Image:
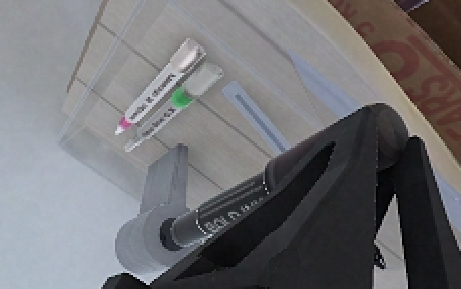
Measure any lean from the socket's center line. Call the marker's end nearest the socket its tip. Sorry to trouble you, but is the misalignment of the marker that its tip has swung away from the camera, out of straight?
No
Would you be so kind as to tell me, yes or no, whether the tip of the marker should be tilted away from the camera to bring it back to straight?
Yes
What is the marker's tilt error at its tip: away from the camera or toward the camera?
The tip is off by 4° toward the camera.
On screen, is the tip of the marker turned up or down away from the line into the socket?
down
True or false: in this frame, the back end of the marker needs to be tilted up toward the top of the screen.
False
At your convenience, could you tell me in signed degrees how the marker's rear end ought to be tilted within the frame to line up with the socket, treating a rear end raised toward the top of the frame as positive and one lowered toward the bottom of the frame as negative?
-3°
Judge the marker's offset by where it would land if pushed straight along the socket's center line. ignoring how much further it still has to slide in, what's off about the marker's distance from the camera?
it's too close
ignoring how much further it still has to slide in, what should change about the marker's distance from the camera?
make it farther
